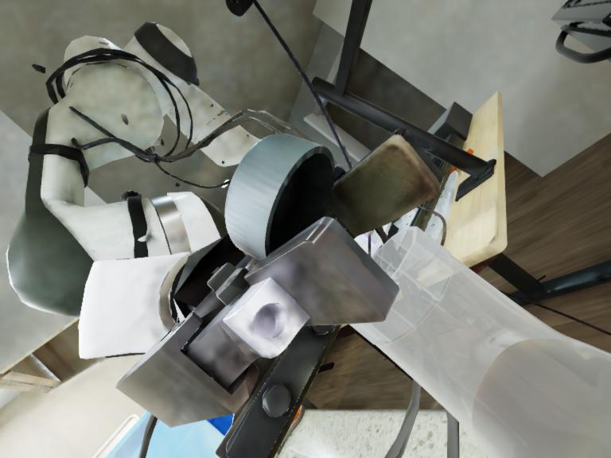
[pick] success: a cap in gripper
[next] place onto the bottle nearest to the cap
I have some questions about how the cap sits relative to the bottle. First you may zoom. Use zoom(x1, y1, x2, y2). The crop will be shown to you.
zoom(190, 130, 450, 390)
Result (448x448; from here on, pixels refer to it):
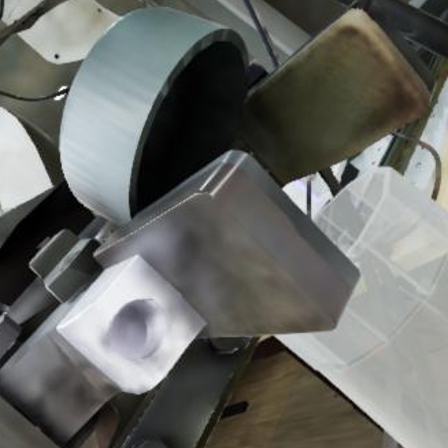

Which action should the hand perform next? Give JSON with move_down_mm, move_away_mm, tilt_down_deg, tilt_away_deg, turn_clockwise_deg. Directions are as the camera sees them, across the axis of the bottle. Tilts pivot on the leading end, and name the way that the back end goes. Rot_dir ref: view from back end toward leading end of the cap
{"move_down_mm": 0.7, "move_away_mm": -0.3, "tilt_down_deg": -14, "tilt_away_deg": -17, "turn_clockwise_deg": 0}
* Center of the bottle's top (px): (319, 242)
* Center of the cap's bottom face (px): (198, 141)
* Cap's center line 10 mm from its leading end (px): (154, 122)
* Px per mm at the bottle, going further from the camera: 1.4
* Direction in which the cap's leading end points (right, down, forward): [0.85, 0.39, -0.36]
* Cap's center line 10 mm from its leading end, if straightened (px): (157, 108)
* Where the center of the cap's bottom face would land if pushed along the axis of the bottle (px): (321, 239)
